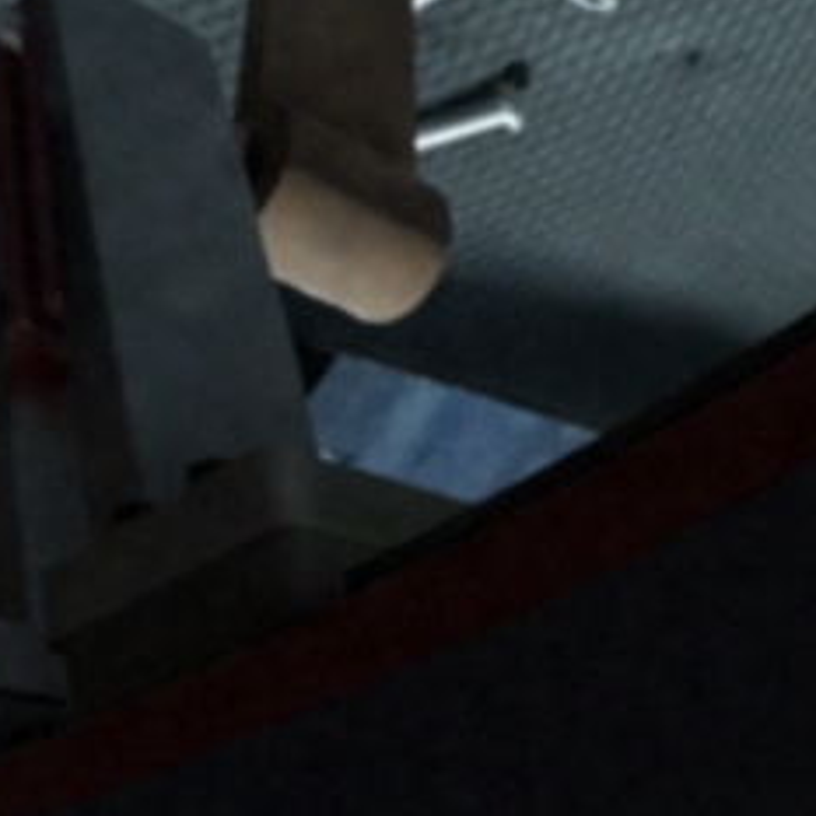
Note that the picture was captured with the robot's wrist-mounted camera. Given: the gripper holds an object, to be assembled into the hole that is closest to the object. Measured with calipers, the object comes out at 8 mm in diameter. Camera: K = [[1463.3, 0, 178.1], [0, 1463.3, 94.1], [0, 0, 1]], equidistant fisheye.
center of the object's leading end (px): [231, 158]
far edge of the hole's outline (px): [219, 160]
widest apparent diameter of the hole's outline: 86 px
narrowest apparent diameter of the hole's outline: 43 px
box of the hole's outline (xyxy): [211, 130, 266, 210]
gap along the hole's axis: 0.6 mm
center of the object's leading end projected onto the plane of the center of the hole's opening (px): [235, 160]
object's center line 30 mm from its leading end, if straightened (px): [20, 50]
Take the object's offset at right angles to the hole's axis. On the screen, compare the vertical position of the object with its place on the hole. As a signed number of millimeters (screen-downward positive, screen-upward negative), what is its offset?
-0.9 mm
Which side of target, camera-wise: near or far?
Far.
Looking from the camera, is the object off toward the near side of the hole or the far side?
Far side
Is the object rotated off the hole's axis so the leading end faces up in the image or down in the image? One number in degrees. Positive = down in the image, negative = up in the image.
+3
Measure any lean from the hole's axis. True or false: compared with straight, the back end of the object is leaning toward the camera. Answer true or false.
true
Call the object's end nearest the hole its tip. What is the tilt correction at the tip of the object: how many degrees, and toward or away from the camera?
4° toward the camera
